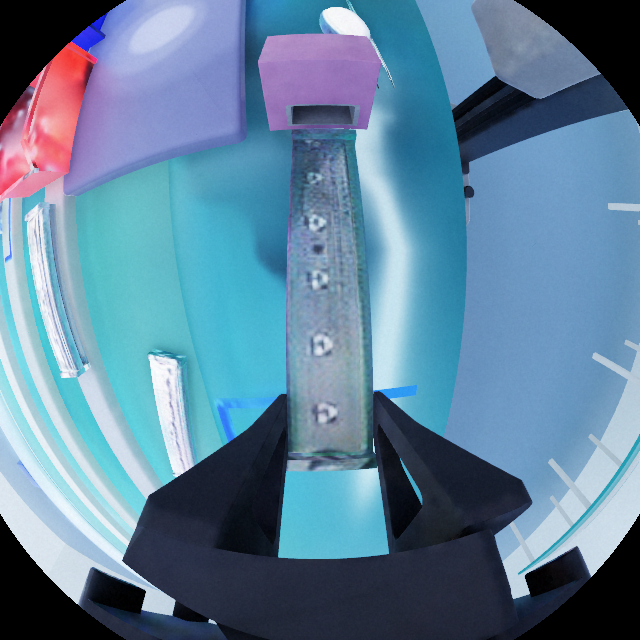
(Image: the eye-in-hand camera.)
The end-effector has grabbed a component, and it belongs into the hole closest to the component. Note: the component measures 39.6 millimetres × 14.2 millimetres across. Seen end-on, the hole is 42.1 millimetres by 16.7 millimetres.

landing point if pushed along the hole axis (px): x=322, y=117

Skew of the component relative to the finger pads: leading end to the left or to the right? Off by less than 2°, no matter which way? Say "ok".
ok
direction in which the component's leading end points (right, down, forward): [-0.01, -0.99, 0.16]

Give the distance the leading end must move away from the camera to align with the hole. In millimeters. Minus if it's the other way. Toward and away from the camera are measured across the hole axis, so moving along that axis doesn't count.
-2.8

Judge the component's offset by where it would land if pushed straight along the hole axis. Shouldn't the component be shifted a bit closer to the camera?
Yes
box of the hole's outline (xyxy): [290, 106, 355, 124]

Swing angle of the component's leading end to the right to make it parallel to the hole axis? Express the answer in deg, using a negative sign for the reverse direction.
-1.2
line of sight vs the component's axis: 39.8°

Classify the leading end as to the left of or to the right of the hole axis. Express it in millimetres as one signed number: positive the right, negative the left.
-0.5
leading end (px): x=323, y=135

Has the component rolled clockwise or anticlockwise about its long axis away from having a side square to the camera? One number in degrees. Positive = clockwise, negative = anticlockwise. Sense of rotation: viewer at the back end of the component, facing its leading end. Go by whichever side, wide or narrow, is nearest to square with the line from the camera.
2.7
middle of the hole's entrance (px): x=322, y=114
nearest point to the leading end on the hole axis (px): x=324, y=132
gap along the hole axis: 21.1 mm
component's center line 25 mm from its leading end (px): x=324, y=161
